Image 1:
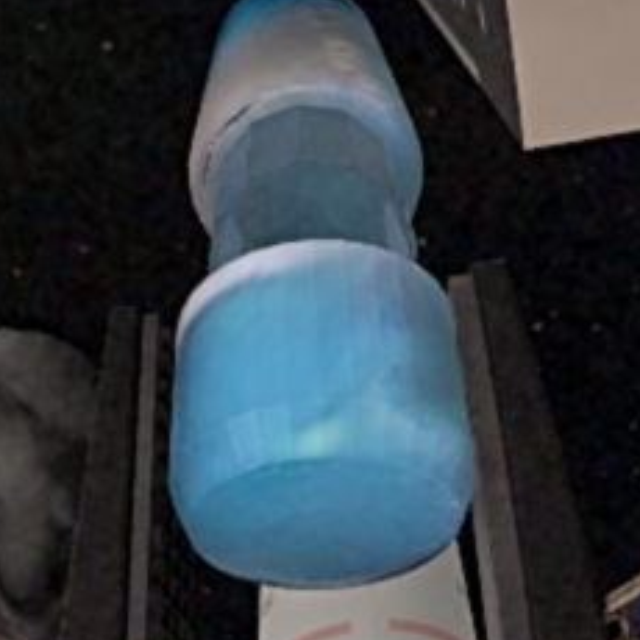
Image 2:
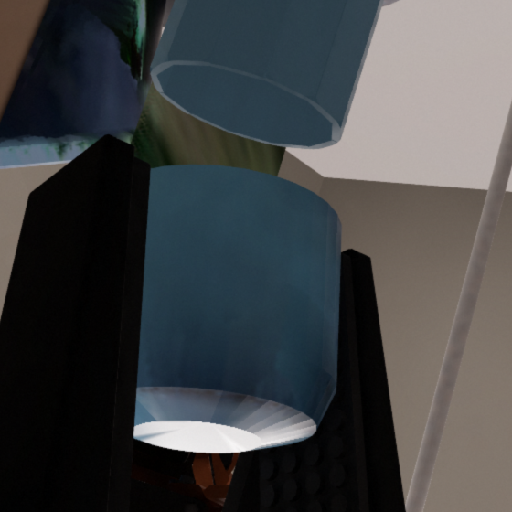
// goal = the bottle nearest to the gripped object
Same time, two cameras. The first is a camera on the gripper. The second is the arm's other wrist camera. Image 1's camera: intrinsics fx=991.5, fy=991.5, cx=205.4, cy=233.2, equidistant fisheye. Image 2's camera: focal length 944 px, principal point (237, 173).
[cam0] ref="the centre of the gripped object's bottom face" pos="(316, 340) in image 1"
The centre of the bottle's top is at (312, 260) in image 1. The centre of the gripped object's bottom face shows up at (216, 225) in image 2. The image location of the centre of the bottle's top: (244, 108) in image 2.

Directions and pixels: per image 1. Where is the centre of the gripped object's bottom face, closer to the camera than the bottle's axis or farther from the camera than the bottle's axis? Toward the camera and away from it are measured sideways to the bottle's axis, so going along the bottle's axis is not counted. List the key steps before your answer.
Image 1: leading end at (316, 340), bottle at (312, 260)
Image 2: leading end at (216, 225), bottle at (244, 108)
Let g be the gap along the axis, d the offset away from image 1's camera, and s the offset to the right in image 1
s ≈ -0.2 mm
In image 1 it looks 11.1 mm out along the axis: 0.44 g + 0.9 d = 11.1
In image 2 it looks 18.6 mm out along the axis: 0.95 g - 0.25 d - 0.19 s = 18.6
Solving: g = 20.2 mm, d = 2.5 mm
=> Farther
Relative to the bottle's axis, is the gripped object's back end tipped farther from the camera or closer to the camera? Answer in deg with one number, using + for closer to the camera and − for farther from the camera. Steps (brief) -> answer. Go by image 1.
If it were straight, the gripped object would be seen about 31° from end-on
It's seen about 50° from end-on
Its back end leans 50 - 31 = 19° farther from the camera, so its leading end points closer to the camera
=> -19
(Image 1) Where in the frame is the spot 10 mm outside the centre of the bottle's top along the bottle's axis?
(314, 290)
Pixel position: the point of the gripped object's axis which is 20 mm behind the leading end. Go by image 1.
(322, 460)
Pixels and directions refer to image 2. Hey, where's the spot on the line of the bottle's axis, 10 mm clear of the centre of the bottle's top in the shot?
(225, 165)
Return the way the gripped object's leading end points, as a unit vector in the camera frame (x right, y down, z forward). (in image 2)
[0.07, -0.87, 0.48]
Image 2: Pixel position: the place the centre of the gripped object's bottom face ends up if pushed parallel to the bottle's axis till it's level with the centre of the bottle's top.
(255, 108)
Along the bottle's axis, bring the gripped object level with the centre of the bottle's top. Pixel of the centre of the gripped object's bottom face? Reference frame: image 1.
(311, 274)
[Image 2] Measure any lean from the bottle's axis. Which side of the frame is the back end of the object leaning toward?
Right
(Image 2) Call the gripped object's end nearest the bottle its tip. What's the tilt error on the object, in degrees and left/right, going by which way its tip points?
12° left
